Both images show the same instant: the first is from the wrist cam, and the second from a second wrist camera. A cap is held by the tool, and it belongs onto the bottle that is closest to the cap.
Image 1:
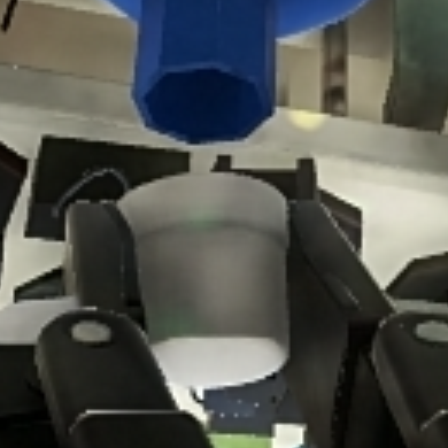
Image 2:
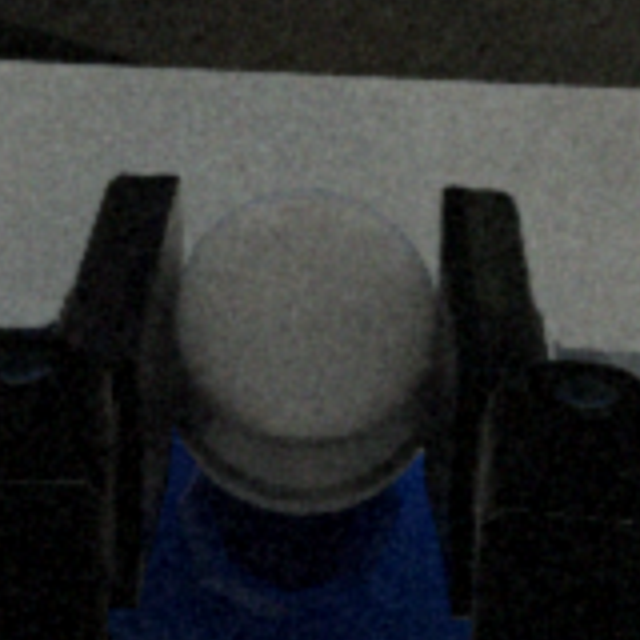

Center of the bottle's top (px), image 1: (202, 104)
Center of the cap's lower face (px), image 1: (197, 214)
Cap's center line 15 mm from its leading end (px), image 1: (204, 310)
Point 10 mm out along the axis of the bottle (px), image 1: (199, 162)
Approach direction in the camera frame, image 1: [0.15, -0.85, 0.50]
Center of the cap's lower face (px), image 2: (302, 371)
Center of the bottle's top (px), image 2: (296, 499)
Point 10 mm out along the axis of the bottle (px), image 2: (311, 489)
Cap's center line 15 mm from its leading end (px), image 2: (304, 334)
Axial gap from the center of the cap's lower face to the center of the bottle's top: 12.1 mm
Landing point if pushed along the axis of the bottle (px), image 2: (285, 390)
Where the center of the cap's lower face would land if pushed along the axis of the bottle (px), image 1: (201, 145)
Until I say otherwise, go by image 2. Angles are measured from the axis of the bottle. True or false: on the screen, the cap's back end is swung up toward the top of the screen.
True
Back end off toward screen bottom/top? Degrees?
Toward screen top, 3.3°
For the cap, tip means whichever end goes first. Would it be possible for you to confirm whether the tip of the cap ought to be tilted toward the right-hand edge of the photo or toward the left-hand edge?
It ought to be tilted toward the left-hand edge.
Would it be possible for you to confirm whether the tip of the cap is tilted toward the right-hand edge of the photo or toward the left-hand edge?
It is tilted toward the right-hand edge.
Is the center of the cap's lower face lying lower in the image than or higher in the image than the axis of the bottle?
Higher
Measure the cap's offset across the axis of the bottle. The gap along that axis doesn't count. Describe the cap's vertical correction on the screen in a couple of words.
Move it down
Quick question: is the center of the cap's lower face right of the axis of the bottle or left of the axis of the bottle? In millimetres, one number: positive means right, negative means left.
-1.0
